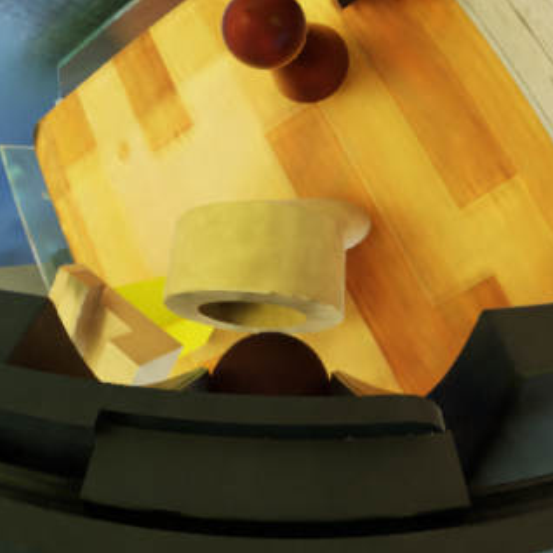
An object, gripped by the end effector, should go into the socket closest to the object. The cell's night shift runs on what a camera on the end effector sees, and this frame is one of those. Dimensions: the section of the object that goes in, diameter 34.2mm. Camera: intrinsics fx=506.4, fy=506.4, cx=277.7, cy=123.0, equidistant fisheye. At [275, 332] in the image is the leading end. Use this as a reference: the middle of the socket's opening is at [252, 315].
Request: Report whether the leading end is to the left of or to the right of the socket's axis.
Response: right
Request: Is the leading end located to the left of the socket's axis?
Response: no
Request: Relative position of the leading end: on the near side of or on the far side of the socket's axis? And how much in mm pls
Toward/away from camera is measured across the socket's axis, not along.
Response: Unclear from this view: somewhere between 7 mm to the near side and 4 mm to the far side. I'd look again from closer, or from another side.
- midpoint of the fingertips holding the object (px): [266, 380]
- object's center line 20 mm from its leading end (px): [270, 392]
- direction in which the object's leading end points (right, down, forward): [0.08, -0.82, 0.57]
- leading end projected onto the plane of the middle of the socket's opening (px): [276, 315]
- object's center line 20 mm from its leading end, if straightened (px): [270, 392]
